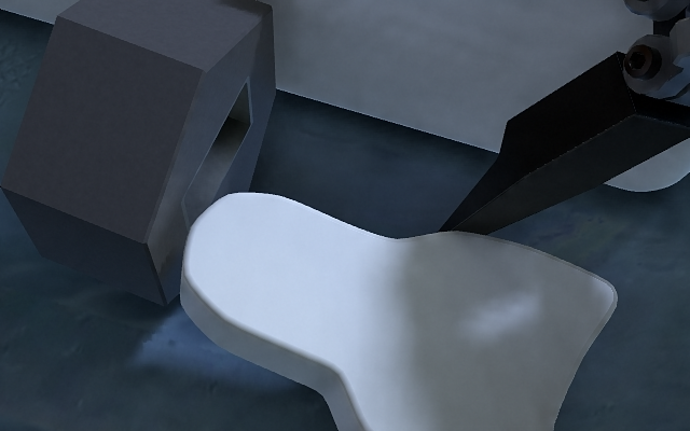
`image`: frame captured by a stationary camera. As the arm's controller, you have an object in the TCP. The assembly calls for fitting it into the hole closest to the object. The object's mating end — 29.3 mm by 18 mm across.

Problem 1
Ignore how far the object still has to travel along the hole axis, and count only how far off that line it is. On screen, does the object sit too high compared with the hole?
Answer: No
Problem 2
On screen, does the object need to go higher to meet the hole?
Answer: Yes
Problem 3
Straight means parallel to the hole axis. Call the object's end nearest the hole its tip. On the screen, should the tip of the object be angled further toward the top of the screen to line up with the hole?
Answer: No
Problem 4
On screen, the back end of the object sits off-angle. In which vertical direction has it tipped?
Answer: Down
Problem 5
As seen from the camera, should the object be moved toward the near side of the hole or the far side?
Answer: far
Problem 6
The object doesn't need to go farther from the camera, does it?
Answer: Yes, it does.
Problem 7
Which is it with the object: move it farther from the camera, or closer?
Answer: Move it farther from the camera, 9.0 mm.
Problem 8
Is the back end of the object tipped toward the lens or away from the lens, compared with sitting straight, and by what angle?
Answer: Away from the lens, 7°
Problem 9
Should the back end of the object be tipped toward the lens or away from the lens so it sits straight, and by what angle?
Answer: Toward the lens, 7°
